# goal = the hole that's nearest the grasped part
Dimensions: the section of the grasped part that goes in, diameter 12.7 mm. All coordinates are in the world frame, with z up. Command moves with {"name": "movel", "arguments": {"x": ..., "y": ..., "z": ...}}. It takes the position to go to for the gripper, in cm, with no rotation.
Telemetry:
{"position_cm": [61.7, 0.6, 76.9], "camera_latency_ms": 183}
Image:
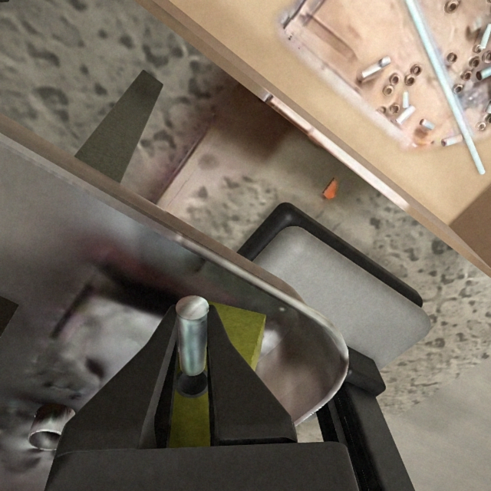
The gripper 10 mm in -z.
{"name": "movel", "arguments": {"x": 61.7, "y": 0.6, "z": 75.9}}
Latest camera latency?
183 ms
